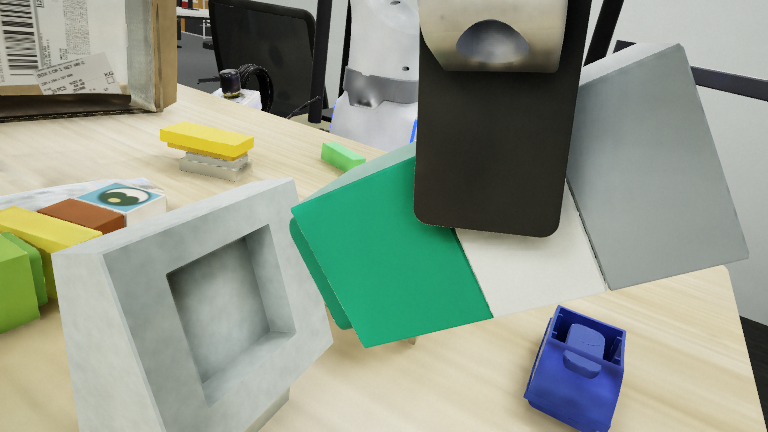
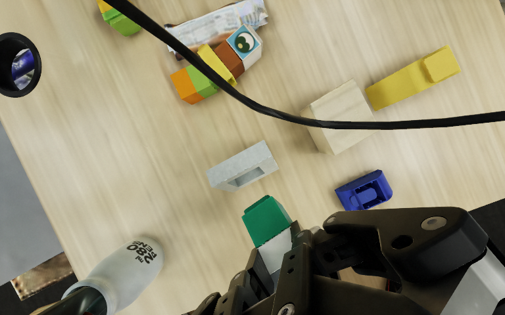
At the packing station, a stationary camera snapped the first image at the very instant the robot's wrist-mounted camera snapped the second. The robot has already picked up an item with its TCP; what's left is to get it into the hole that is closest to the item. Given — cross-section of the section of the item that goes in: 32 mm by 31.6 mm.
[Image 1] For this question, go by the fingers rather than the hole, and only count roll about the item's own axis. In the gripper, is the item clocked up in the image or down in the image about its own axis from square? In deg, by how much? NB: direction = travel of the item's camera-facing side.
Down, 1 degree
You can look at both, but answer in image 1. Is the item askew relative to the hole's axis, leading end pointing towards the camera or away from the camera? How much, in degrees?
0 degrees
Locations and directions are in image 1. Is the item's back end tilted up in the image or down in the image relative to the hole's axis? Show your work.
Leading end at (339,254)
50 mm back along its center line: (561,179)
If it were straight, that would be at (574,252)
The difference has a component of 74.0 px up in the image
At about 5.51 px/mm, that's 74.0 / 5.51 = 13.4 mm
Its back end leans asin(13.4 / 50) = 16° that way, so its leading end points down in the image
Answer: Up
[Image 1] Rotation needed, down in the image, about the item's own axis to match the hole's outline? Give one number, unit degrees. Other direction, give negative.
-3
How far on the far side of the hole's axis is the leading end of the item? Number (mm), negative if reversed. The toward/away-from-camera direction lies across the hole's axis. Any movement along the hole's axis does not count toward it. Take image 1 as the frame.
-3.6
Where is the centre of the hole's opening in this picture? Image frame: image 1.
(241,308)
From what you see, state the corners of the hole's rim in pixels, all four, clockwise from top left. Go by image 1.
(164,274), (268,223), (297,332), (208,408)
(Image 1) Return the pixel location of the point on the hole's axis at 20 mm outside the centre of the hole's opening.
(301,312)
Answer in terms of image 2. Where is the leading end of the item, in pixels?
(260,205)
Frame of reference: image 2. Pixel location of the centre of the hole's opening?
(247,177)
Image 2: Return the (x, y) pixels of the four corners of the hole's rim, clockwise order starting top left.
(226,183), (258,166), (265,173), (238,187)
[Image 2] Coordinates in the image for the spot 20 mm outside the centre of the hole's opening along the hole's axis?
(255,195)
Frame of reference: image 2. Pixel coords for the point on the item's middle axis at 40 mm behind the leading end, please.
(283,248)
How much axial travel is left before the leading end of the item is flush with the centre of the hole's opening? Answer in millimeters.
33.1 mm
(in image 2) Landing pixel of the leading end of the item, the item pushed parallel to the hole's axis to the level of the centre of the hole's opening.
(246,174)
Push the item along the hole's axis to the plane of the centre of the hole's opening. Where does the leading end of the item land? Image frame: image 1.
(234,256)
